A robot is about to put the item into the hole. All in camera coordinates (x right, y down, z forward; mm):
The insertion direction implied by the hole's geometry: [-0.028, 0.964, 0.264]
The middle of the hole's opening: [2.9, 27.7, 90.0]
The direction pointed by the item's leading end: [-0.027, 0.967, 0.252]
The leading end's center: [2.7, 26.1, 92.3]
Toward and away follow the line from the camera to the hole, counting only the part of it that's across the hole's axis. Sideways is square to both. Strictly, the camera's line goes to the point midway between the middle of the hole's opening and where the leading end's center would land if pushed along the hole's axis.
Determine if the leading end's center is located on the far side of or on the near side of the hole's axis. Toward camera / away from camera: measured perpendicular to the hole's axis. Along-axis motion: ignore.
far side
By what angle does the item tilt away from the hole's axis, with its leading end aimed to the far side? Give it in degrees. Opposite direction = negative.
-1
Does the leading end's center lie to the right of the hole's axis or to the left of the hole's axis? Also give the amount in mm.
left, 0.3 mm
